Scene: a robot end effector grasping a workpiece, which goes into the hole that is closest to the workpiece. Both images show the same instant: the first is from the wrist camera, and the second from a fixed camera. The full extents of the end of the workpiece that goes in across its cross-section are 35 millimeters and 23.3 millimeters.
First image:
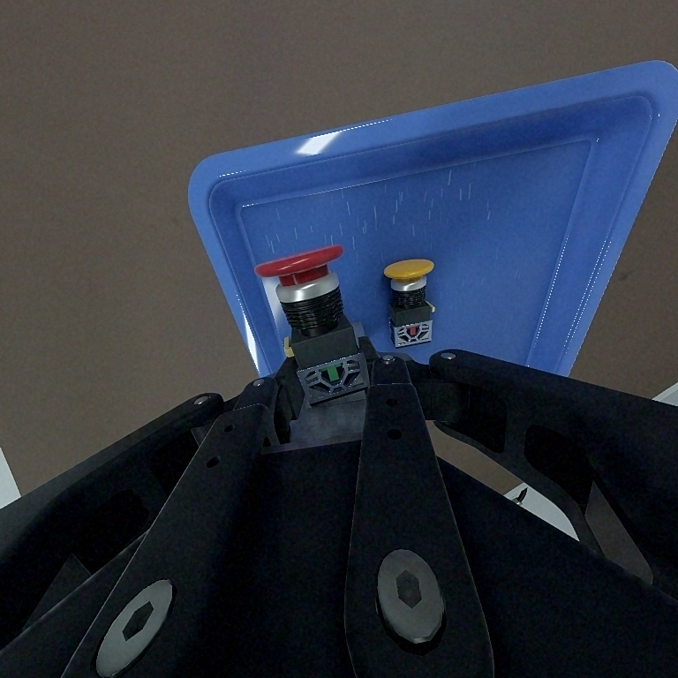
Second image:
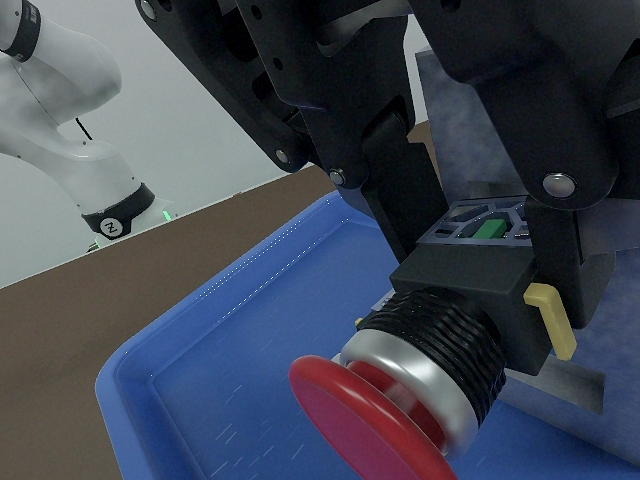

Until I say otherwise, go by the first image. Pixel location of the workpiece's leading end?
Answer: [337, 386]
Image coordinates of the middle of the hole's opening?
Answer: [334, 389]
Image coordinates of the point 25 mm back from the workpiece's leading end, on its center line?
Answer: [327, 352]
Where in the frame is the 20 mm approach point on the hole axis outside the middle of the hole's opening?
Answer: [326, 362]
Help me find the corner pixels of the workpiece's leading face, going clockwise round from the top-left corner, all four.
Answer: [308, 383], [359, 368], [369, 389], [310, 407]
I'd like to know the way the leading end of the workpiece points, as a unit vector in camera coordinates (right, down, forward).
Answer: [0.22, 0.86, 0.45]
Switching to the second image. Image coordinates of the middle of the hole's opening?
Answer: [534, 221]
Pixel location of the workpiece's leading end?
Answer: [526, 227]
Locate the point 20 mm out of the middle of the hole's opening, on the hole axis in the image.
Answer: [502, 264]
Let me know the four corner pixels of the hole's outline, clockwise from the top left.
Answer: [467, 180], [615, 188], [610, 268], [477, 243]
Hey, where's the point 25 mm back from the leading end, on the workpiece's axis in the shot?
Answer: [486, 280]
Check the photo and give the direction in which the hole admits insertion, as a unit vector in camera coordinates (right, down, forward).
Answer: [0.67, -0.58, 0.47]
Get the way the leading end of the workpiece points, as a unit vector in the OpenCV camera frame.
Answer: [0.67, -0.56, 0.49]
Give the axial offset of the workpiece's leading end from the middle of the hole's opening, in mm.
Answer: 0.5 mm
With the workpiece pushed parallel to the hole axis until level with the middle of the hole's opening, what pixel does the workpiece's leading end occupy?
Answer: [527, 226]
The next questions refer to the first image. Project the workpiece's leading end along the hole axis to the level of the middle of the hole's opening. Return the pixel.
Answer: [337, 386]
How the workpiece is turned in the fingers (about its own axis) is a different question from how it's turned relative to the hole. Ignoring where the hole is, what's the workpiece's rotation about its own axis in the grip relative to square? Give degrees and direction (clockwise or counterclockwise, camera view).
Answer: 8° counterclockwise
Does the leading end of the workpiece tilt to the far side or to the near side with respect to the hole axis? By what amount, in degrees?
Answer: Far side, 1°
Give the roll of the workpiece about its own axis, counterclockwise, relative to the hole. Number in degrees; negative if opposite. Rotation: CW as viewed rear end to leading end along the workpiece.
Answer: 10
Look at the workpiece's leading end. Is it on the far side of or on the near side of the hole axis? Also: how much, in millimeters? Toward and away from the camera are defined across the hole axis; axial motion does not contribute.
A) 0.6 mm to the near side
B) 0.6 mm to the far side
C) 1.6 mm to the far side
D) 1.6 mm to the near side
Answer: C
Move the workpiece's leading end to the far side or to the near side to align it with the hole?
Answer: Near side
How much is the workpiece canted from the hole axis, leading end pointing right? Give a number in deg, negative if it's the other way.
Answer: 1
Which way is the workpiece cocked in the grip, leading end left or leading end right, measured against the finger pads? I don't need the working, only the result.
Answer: Right
